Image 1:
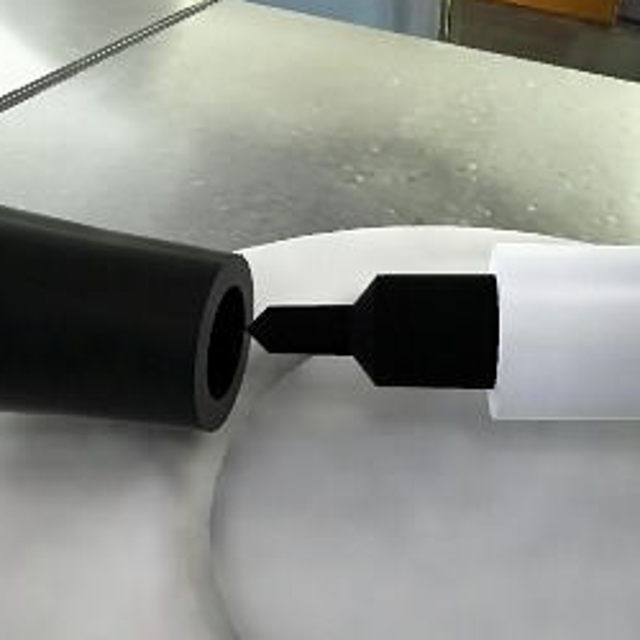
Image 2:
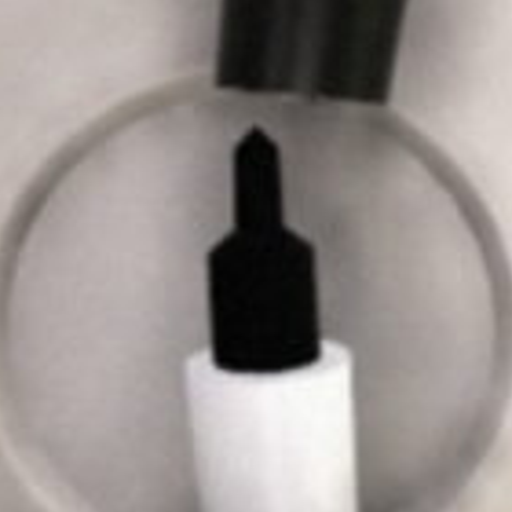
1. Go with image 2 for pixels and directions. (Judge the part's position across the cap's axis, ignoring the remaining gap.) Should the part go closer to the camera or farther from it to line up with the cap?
Farther
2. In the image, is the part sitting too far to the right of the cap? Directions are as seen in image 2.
No
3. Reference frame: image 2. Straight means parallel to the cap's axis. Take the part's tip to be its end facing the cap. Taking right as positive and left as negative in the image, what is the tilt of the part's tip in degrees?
-8°
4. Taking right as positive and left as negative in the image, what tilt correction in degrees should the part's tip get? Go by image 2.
8°
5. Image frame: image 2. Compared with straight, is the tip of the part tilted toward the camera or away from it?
The tip is tilted 4° away from the camera.
